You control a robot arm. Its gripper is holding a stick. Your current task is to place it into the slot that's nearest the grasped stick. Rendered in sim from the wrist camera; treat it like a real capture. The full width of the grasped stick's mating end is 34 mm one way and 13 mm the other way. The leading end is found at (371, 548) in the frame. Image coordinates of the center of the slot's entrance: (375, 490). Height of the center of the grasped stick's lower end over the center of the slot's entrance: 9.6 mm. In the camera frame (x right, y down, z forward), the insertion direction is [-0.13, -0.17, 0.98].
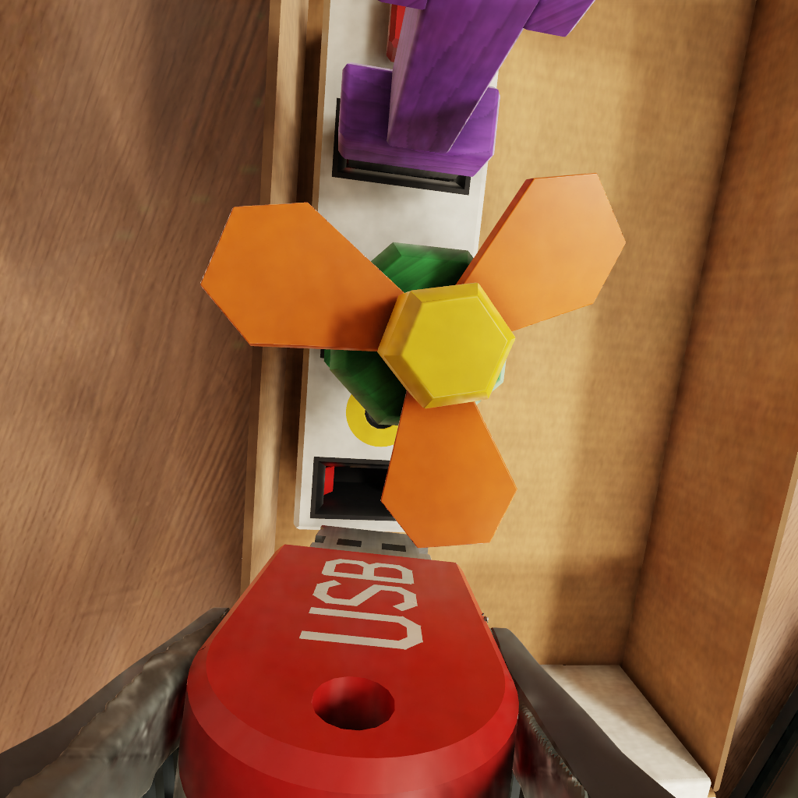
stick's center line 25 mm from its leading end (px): (368, 576)
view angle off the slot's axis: 22°
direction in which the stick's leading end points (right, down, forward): [-0.03, 0.02, 1.00]
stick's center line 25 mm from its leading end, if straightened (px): (377, 592)
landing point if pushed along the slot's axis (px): (369, 535)

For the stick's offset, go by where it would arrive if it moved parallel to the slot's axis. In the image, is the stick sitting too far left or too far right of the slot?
Left

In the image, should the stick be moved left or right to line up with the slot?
Right

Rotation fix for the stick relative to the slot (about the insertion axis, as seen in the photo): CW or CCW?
CCW

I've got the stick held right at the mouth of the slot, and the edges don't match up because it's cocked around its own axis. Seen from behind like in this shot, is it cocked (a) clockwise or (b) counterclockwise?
a

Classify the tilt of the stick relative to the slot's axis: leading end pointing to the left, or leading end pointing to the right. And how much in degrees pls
4° right

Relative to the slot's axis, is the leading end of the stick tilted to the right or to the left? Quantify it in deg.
4° right

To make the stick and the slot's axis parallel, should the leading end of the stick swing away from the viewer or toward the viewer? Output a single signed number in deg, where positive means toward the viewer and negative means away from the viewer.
12

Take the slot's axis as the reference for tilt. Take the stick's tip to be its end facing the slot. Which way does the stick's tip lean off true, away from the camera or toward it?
Away

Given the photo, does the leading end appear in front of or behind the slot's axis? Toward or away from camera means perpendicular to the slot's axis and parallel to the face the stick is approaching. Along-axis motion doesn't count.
behind

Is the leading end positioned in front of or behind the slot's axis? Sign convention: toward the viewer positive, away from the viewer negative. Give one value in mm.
-15.9
